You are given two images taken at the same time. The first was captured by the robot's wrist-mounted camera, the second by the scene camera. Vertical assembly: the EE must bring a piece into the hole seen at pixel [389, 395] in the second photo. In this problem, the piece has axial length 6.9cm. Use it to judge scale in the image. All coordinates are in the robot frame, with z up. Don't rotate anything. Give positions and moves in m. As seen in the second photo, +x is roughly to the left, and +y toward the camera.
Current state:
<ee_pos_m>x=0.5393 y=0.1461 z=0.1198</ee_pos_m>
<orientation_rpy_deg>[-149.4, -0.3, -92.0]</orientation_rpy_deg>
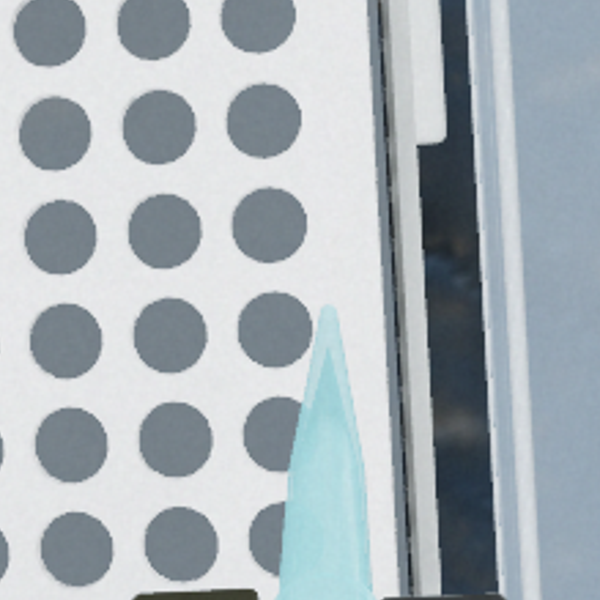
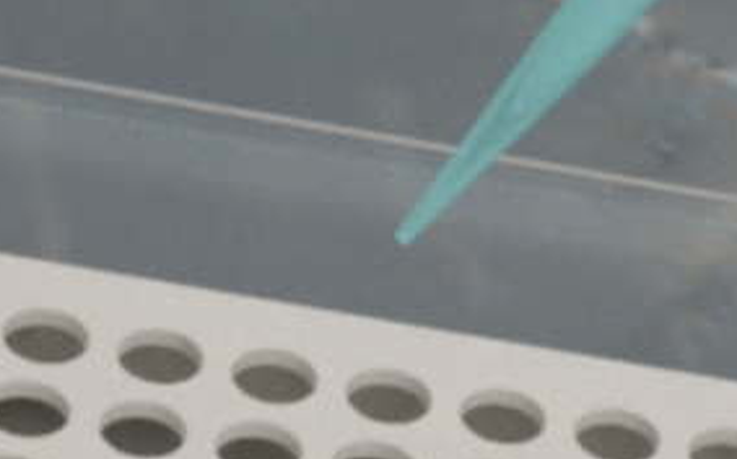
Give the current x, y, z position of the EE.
x=0.5393 y=0.1461 z=0.1198

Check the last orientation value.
[-149.4, -0.3, -92.0]

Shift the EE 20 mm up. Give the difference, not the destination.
x=0.0000 y=0.0000 z=0.0200
